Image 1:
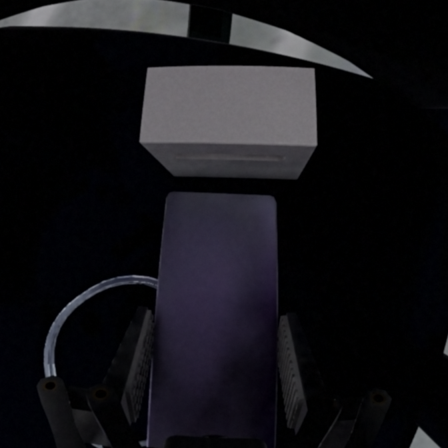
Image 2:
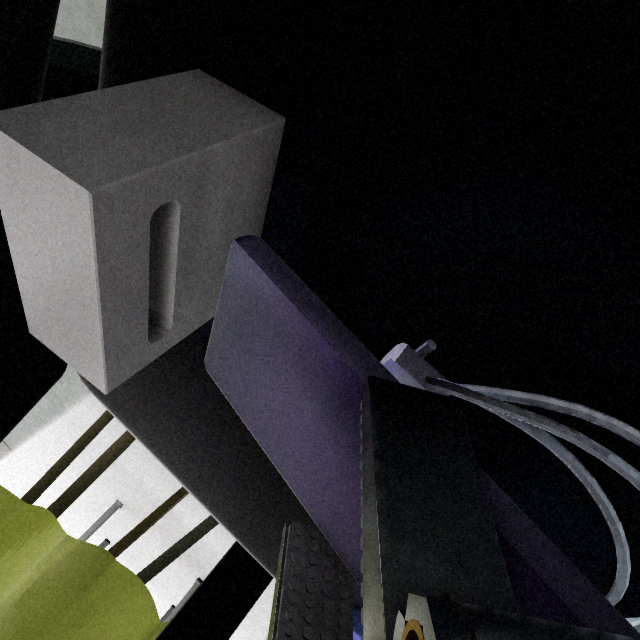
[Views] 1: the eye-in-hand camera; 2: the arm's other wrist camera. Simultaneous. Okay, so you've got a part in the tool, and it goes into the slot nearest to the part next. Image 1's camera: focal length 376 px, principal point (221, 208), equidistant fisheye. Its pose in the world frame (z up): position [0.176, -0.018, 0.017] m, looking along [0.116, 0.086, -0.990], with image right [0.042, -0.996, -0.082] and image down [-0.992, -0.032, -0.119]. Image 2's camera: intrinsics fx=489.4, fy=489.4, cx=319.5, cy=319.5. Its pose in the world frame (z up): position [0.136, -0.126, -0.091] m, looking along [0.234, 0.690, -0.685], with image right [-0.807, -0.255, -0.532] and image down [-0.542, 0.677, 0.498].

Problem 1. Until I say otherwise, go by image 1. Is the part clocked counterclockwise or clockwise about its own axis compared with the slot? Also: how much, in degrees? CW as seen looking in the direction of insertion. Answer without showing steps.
clockwise, 5°

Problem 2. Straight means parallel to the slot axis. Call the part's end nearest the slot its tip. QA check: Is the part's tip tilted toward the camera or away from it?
The tip is tilted 19° away from the camera.

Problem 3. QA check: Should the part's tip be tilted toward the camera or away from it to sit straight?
The tip should be tilted 19° toward the camera.

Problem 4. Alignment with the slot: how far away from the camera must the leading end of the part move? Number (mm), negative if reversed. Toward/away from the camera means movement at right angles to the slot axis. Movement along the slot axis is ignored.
-11.1

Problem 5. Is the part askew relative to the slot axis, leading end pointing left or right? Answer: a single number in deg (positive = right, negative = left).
0

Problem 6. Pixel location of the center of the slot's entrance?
(228, 156)

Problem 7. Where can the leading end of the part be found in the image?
(221, 195)

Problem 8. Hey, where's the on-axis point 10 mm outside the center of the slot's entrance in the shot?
(227, 174)

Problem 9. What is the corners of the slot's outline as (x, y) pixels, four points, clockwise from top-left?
(169, 153), (286, 155), (284, 161), (174, 158)

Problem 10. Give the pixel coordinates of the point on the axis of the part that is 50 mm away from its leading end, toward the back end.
(218, 279)

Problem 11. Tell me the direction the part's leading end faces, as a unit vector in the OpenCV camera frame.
[0.04, -0.90, 0.43]

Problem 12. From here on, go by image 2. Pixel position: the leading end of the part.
(226, 303)

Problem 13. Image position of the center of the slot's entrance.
(162, 279)

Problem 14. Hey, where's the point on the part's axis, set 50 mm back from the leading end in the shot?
(308, 404)

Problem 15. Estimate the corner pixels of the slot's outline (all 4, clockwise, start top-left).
(150, 210), (181, 196), (172, 330), (147, 347)

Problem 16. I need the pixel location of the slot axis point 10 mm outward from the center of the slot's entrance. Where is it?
(184, 294)

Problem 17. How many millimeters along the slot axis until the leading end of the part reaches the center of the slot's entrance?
20.2 mm

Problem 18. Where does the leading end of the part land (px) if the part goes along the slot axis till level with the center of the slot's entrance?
(184, 274)

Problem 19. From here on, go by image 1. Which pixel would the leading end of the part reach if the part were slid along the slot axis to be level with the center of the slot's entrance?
(223, 161)

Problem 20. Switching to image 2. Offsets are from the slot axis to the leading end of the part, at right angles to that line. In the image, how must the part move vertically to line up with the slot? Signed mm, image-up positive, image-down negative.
-6.1 mm

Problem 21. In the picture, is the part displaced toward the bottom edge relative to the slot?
No
